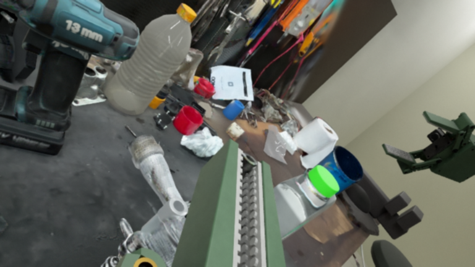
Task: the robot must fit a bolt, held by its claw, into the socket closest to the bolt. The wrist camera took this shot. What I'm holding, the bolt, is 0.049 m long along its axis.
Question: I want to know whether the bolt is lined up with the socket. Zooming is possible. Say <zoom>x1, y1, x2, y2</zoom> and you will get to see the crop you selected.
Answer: <zoom>150, 167, 250, 267</zoom>
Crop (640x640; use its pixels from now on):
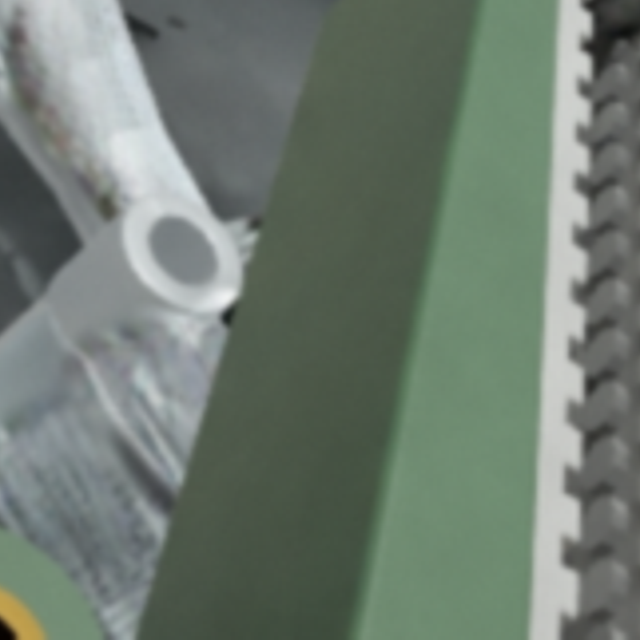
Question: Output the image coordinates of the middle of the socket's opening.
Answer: (184, 249)
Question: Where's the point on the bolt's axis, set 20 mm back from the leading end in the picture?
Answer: (395, 187)
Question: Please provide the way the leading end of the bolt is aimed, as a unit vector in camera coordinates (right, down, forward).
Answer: [-0.63, 0.66, 0.42]
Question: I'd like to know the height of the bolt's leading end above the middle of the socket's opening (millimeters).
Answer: 1.5 mm
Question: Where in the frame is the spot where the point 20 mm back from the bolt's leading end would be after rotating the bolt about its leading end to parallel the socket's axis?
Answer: (398, 192)
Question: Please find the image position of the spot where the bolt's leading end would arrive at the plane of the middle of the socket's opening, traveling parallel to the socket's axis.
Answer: (234, 341)
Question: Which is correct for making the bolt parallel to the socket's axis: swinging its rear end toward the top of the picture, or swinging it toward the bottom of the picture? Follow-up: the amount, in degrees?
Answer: down, 1°
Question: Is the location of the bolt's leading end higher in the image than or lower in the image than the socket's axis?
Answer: lower
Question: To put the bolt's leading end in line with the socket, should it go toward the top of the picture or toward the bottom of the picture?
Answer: up
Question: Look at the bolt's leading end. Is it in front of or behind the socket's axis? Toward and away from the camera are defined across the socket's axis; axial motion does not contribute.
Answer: in front
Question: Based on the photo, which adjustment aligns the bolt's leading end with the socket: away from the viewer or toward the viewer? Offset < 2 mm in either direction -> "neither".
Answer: away
